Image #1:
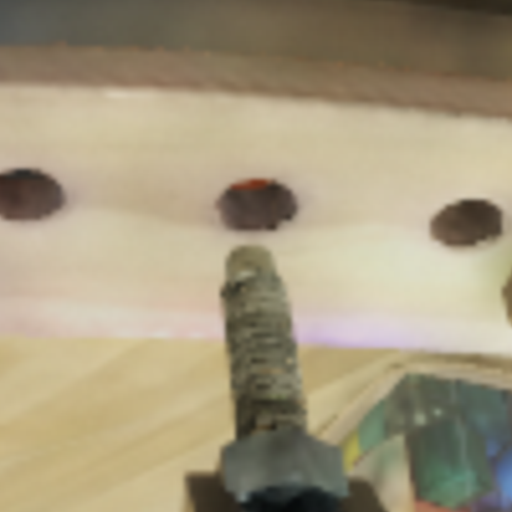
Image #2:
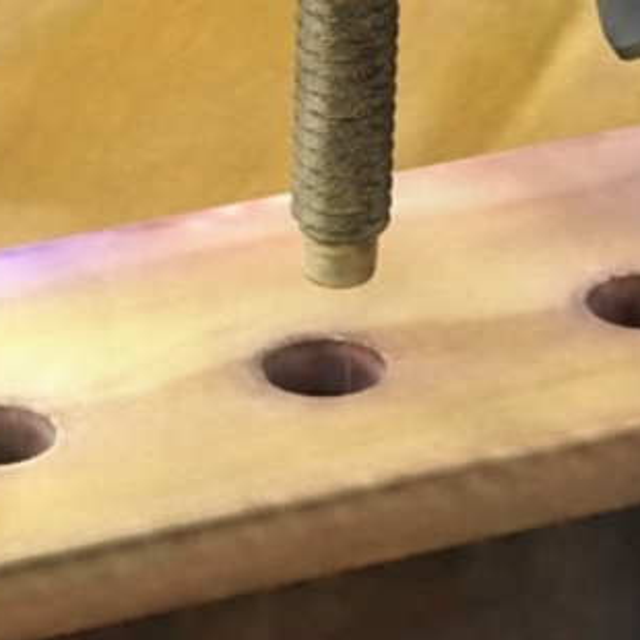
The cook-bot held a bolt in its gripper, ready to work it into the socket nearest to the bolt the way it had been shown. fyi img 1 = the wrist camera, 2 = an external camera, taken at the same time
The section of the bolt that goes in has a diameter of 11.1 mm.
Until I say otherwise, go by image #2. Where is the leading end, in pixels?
(338, 272)
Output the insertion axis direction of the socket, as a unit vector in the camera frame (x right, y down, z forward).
[0.02, 0.88, 0.48]
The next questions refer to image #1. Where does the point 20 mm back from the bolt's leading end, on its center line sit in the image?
(261, 350)
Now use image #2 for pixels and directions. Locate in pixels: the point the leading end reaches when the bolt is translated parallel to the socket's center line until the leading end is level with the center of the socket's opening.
(339, 359)
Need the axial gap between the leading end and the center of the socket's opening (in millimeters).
11.2
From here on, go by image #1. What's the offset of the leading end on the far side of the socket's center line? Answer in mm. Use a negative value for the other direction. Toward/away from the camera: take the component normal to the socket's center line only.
0.2
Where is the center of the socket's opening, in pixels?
(255, 206)
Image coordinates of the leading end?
(249, 258)
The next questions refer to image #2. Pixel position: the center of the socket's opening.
(324, 365)
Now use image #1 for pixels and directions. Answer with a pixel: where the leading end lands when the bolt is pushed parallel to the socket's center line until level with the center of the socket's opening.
(243, 209)
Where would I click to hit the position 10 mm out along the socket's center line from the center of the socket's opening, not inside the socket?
(261, 251)
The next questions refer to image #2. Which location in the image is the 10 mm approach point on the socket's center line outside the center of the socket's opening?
(323, 288)
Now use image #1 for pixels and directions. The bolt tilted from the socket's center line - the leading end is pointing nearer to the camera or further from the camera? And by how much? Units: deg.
5 degrees further
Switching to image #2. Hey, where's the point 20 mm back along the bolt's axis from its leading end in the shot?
(344, 119)
